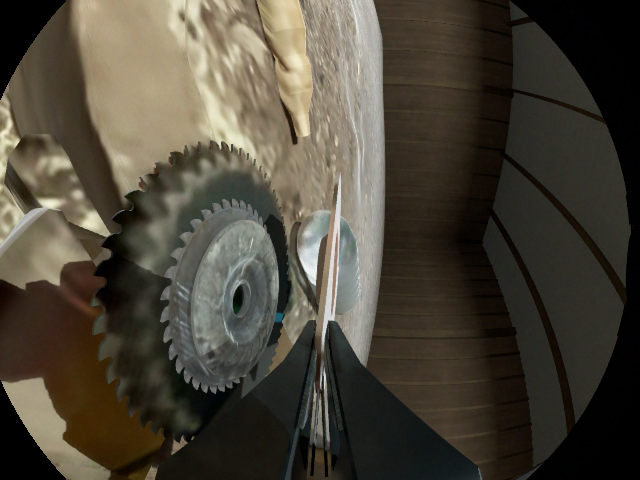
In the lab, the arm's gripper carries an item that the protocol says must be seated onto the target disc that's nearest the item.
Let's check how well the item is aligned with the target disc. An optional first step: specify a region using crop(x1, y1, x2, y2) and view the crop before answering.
crop(90, 110, 450, 470)
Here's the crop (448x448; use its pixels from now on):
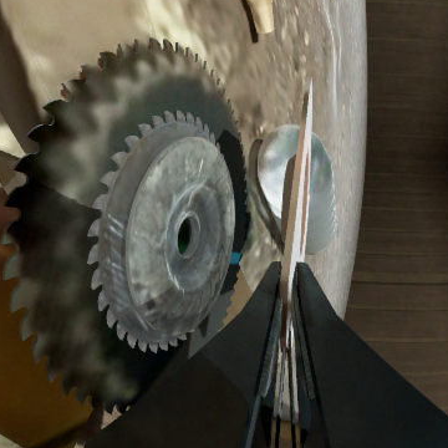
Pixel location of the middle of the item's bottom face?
(286, 201)
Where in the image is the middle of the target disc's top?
(197, 232)
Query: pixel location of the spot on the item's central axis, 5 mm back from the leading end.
(297, 201)
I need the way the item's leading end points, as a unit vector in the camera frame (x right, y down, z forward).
[-0.99, -0.06, 0.11]
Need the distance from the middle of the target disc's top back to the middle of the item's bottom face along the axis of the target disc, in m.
0.0370 m
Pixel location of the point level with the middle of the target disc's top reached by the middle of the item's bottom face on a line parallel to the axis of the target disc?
(214, 195)
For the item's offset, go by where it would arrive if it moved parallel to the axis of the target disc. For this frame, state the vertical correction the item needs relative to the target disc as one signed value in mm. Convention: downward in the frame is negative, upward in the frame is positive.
-18.8 mm
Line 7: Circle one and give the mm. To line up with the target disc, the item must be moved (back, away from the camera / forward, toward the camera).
Forward, toward the camera, 13.4 mm
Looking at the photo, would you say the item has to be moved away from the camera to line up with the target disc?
No
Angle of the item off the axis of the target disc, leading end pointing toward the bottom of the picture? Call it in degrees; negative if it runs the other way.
0
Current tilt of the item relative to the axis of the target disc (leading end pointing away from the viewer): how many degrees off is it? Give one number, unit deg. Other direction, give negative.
-7
